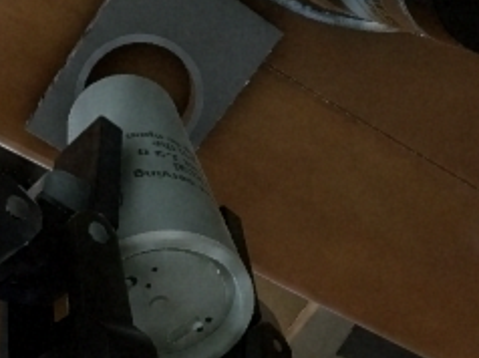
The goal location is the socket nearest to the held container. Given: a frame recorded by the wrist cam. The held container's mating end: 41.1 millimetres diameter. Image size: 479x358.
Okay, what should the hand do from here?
Tilt the held container's rear end 9 degrees toward the viewer, pivoting on its leading end. Shift the held container 9 mm to the right and 4 mm toward the viewer. Then slide it straight in.
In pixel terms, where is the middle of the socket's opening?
(139, 98)
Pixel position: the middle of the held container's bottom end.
(123, 124)
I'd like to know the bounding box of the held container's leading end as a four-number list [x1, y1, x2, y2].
[68, 73, 176, 171]
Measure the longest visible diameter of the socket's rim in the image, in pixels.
113
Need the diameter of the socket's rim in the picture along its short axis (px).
109
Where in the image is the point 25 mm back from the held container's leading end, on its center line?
(130, 157)
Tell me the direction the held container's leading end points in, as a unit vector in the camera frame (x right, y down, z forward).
[-0.08, -0.44, 0.89]
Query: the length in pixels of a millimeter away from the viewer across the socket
2.4
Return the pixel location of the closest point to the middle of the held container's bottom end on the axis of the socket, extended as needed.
(142, 108)
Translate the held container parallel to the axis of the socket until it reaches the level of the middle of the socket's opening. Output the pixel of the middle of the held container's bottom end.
(120, 112)
